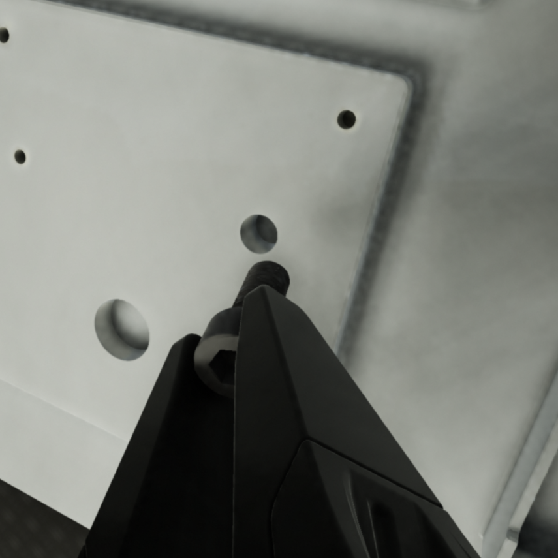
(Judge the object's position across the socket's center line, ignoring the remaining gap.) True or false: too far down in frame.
True
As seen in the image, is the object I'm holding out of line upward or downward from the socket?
downward
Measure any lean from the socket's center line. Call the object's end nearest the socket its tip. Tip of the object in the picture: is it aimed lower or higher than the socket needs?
higher
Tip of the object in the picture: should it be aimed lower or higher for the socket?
lower
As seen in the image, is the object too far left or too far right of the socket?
Too far right
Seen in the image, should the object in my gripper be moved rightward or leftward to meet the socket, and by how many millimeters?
Leftward, 9.7 mm
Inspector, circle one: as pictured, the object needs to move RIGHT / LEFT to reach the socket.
Left
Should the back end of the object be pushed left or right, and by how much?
Left, 9°
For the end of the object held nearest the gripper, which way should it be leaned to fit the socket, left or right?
left
